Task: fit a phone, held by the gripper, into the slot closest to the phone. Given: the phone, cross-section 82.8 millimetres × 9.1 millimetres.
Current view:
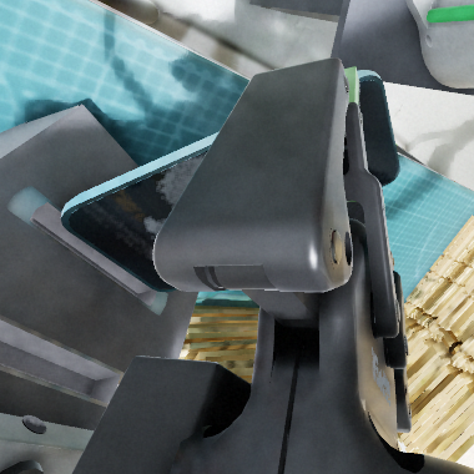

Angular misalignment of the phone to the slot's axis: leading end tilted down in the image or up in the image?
Down
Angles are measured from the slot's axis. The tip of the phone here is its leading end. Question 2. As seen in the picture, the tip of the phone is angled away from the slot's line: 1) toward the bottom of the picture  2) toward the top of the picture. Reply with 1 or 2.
1
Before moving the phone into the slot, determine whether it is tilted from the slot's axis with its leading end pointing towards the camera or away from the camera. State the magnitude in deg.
Towards, 9.2 deg
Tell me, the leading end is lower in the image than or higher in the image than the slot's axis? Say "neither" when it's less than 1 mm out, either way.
neither
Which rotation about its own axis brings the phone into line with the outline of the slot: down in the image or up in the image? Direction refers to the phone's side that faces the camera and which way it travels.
Up
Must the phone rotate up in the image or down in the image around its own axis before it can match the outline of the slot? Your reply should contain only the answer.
Up
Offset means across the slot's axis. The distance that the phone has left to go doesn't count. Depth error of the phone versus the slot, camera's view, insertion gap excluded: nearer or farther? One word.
farther
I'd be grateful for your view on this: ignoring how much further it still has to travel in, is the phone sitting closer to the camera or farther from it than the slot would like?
farther
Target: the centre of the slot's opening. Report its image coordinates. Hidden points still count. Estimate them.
(105, 260)
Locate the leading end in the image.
(115, 257)
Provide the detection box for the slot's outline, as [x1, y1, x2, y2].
[26, 200, 158, 307]
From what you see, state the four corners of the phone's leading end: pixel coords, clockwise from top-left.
(64, 211), (158, 280), (156, 294), (55, 225)
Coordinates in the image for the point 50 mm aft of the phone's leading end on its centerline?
(204, 214)
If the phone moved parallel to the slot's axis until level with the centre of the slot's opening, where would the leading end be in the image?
(111, 258)
